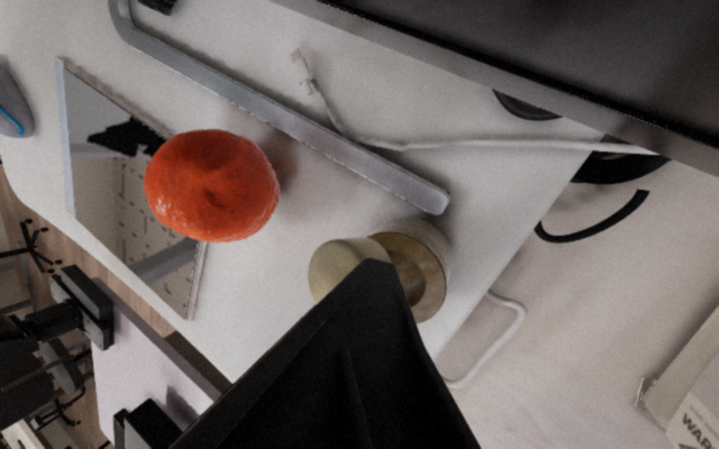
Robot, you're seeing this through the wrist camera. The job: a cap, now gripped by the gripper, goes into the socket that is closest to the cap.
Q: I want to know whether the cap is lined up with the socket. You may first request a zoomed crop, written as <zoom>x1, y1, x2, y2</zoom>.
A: <zoom>240, 150, 460, 370</zoom>
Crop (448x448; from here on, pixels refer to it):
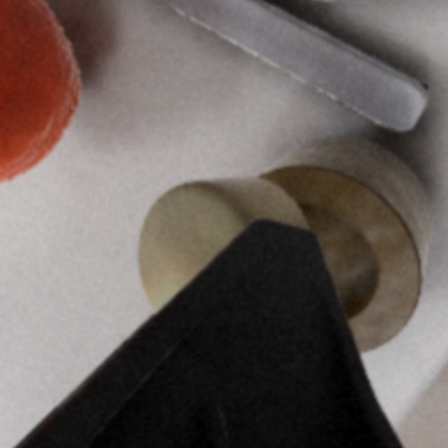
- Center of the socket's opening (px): [311, 265]
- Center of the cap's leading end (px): [248, 249]
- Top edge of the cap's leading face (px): [257, 176]
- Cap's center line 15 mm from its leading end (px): [201, 265]
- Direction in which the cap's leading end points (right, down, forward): [0.57, -0.03, 0.82]
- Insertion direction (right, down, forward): [0.40, -0.25, 0.88]
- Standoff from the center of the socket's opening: 33.6 mm
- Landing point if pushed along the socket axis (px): [299, 194]
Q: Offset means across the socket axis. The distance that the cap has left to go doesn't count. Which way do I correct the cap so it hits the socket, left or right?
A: right
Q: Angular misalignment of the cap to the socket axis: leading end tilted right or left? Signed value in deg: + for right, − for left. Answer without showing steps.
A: +11
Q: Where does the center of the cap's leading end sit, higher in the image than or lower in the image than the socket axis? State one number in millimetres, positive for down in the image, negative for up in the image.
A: -19.5
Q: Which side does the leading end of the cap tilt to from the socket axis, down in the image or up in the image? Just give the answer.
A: Down
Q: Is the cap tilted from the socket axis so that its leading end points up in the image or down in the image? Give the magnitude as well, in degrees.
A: Down, 12°
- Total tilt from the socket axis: 16°
